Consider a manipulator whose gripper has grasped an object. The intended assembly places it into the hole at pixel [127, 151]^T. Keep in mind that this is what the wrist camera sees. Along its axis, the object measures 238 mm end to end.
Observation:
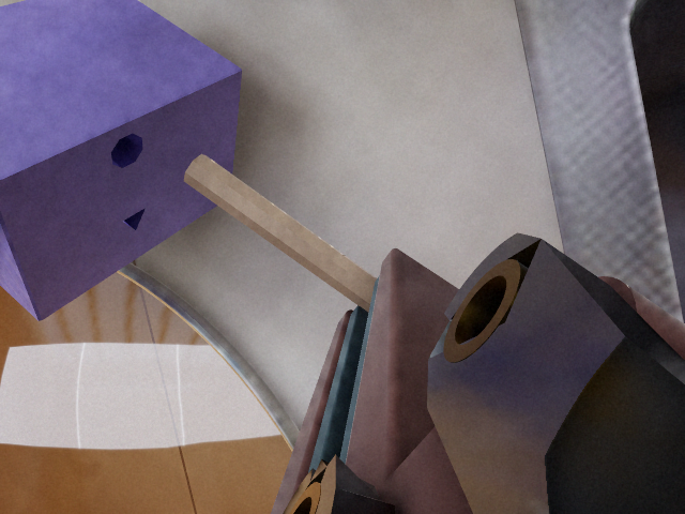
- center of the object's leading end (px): (195, 168)
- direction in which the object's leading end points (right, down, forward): [-0.81, -0.58, 0.04]
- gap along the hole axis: 24 mm
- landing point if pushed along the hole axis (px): (109, 104)

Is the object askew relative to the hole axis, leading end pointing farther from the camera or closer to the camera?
closer

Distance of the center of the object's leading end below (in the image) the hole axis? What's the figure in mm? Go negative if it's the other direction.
-6

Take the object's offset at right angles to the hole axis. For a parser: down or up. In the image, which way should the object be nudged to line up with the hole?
down

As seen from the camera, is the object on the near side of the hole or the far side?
near

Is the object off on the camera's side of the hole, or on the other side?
the camera's side
